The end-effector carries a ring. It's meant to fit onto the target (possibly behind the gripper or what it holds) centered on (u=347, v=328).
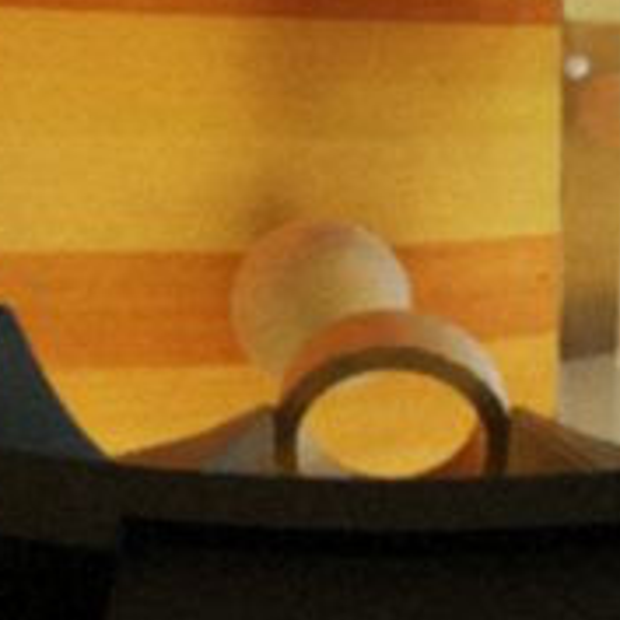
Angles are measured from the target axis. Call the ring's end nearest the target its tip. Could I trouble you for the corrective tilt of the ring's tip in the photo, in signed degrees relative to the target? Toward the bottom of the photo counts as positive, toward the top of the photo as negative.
+9.6°
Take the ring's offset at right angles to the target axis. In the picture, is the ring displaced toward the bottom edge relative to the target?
Yes
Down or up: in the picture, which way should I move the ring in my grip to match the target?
up
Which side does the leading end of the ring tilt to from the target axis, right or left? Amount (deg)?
19.4 degrees right
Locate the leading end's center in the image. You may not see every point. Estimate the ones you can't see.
(391, 407)
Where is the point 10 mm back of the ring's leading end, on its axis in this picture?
(391, 435)
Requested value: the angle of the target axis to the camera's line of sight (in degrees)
22.9
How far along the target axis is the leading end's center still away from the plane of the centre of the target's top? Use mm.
26.0 mm
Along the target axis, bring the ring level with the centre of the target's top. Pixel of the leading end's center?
(348, 367)
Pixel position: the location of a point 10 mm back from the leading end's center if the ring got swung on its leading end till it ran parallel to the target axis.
(410, 425)
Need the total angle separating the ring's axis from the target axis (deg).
21.8
